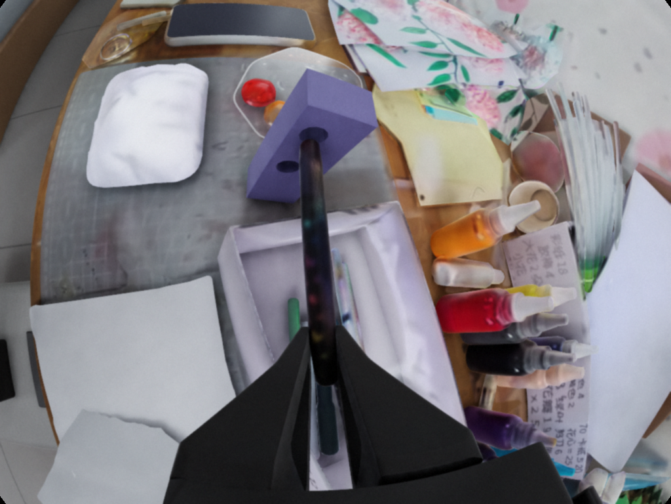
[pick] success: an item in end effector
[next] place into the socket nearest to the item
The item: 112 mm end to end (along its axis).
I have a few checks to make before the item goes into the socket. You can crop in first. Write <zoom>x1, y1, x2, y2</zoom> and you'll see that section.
<zoom>240, 100, 370, 230</zoom>
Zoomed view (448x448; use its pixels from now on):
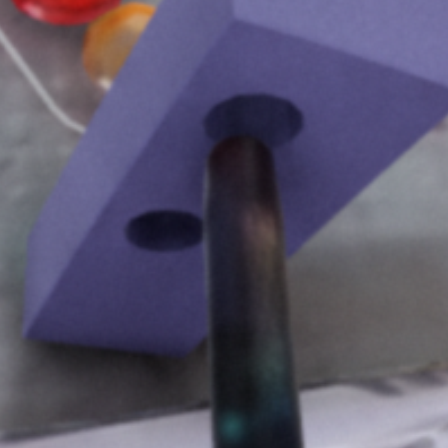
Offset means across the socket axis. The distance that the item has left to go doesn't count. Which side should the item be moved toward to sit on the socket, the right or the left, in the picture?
right
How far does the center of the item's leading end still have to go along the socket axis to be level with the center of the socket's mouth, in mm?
0 mm
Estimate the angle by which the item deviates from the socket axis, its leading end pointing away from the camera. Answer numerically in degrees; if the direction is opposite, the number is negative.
0
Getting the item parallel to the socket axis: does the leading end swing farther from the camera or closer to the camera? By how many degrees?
0 degrees
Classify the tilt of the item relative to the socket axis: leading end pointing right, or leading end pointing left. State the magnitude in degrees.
left, 1 degree
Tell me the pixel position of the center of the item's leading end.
(239, 145)
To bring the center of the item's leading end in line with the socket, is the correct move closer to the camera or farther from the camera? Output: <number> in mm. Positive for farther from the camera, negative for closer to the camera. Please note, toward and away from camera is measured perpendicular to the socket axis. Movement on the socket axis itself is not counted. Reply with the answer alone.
-4
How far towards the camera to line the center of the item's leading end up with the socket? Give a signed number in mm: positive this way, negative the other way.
4
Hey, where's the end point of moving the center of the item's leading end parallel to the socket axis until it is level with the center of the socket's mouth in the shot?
(239, 142)
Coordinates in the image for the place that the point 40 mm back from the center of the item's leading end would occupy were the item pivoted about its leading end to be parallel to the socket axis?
(249, 406)
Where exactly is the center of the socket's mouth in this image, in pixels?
(253, 123)
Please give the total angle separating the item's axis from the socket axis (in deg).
1 degree
